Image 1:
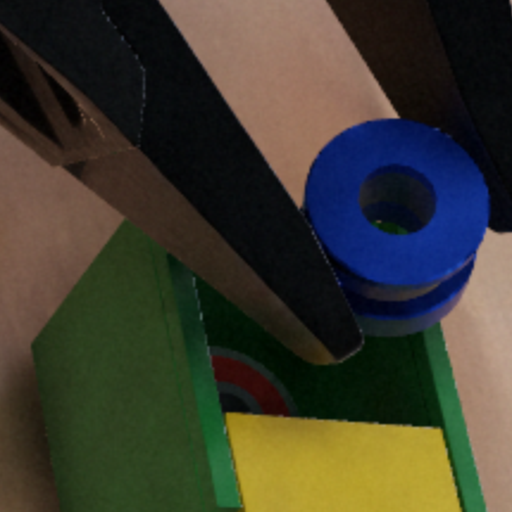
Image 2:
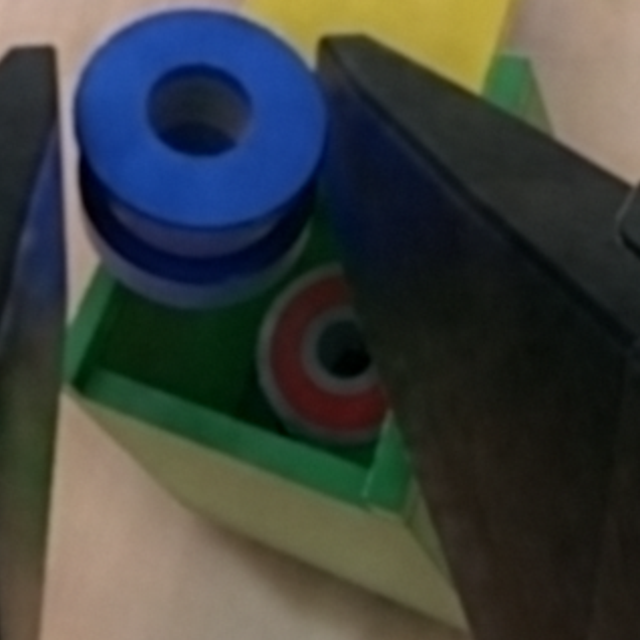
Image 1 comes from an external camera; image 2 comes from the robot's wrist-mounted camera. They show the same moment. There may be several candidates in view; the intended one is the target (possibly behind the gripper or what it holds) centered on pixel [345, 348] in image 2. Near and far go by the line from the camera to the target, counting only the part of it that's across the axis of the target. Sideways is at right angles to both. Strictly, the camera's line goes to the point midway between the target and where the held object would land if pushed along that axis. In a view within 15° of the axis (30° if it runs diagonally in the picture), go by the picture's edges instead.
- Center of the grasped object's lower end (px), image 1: (381, 255)
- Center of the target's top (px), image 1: (230, 414)
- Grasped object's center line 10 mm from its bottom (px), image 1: (393, 215)
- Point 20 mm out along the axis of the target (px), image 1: (306, 323)
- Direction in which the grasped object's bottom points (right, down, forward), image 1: [-0.13, 0.44, 0.89]
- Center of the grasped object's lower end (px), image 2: (193, 195)
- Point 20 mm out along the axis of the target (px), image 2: (283, 255)
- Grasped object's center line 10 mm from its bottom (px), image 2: (197, 135)
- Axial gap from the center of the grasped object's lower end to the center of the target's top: 32.2 mm
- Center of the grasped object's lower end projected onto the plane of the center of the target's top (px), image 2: (305, 353)
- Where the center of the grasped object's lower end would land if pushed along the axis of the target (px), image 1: (255, 404)
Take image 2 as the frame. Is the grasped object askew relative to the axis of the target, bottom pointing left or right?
Left
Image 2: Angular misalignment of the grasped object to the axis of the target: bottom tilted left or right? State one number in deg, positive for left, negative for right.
22
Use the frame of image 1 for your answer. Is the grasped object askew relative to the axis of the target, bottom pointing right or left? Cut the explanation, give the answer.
Right
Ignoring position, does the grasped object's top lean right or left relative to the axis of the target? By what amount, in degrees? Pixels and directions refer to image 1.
Left, 11°
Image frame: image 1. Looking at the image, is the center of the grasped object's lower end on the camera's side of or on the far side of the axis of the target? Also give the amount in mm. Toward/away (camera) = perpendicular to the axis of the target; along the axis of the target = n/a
Far side, 3.8 mm
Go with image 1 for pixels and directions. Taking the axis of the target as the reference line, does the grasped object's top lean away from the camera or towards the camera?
Towards
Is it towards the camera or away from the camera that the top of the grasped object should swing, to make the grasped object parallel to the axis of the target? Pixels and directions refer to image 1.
Away
